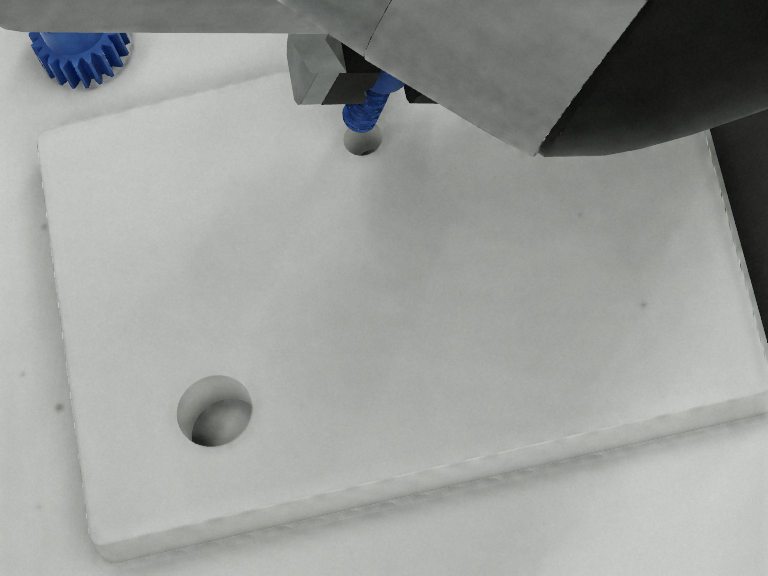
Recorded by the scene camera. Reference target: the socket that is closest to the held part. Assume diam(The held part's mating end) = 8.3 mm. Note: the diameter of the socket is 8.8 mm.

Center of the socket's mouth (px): (362, 137)
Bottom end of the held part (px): (359, 117)
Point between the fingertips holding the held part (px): (375, 78)
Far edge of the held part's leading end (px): (353, 101)
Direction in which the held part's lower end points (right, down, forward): [-0.23, 0.45, 0.86]
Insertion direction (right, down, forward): [0.17, 0.42, 0.89]
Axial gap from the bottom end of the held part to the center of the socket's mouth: 6.7 mm

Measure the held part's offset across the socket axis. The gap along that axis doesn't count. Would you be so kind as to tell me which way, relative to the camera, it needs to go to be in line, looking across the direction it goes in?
Toward the camera

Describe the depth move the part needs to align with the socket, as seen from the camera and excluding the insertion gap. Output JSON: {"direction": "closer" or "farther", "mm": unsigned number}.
{"direction": "closer", "mm": 1.5}

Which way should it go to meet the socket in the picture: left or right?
Left

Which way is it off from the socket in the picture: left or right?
Right

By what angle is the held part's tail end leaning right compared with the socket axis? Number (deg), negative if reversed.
23

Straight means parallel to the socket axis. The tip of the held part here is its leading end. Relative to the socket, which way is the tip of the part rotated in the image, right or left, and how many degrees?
Left, 23 degrees
